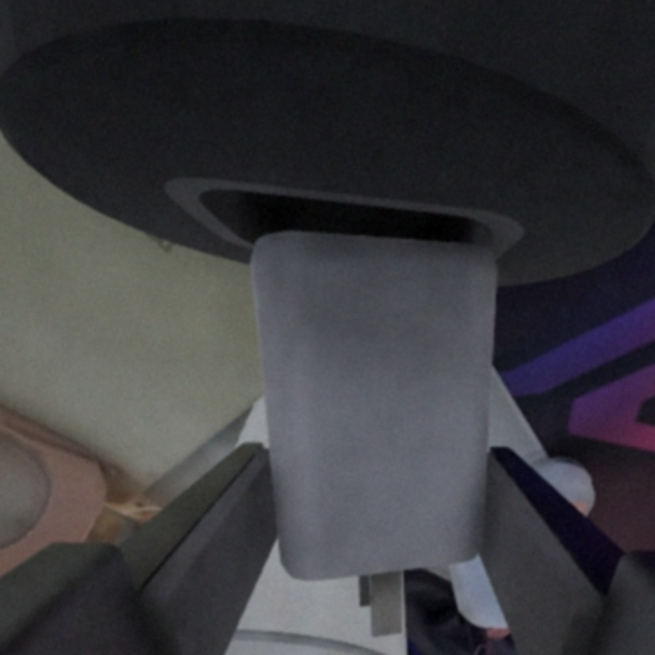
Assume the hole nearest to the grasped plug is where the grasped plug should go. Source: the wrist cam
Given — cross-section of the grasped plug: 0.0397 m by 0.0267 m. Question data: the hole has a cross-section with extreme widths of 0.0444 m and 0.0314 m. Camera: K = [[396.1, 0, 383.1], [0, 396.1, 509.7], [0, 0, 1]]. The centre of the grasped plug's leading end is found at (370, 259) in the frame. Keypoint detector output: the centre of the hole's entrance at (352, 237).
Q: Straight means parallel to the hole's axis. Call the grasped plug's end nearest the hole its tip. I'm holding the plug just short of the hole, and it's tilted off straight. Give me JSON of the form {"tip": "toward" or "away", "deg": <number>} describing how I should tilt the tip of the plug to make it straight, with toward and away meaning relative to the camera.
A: {"tip": "toward", "deg": 5}
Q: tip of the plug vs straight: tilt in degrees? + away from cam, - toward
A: +5°
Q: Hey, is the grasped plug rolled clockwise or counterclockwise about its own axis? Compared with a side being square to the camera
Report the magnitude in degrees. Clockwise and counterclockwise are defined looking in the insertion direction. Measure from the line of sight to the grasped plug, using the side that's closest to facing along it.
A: Clockwise, 13°
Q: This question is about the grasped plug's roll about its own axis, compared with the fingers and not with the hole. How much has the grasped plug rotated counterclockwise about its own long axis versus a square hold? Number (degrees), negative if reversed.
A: -14
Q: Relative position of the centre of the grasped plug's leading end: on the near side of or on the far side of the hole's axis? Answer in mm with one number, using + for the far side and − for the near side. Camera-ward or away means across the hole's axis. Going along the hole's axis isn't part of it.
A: -1
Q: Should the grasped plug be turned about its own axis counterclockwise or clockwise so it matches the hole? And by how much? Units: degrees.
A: Counterclockwise, 13°
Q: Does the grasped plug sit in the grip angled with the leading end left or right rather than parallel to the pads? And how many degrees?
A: Left, 2°
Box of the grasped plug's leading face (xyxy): [254, 223, 493, 282]
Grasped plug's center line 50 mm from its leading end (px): (377, 532)
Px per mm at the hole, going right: 5.9
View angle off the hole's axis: 76°
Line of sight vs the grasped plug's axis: 74°
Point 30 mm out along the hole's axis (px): (342, 414)
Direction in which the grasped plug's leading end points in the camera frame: [-0.02, -0.96, -0.28]
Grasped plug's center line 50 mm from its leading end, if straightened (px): (352, 524)
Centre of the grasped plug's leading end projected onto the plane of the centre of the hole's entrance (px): (372, 238)
